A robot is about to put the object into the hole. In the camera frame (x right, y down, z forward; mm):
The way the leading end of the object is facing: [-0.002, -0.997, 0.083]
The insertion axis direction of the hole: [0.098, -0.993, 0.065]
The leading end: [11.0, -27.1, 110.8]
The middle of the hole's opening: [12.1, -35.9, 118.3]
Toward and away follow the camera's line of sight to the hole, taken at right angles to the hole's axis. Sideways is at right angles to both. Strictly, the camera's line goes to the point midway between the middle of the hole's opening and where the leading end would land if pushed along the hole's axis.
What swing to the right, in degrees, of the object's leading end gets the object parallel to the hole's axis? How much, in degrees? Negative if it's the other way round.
+6
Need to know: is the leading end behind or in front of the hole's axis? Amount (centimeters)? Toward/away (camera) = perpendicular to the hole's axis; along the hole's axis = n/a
In front, 0.7 cm
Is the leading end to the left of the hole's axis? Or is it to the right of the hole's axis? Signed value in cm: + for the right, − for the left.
0.0
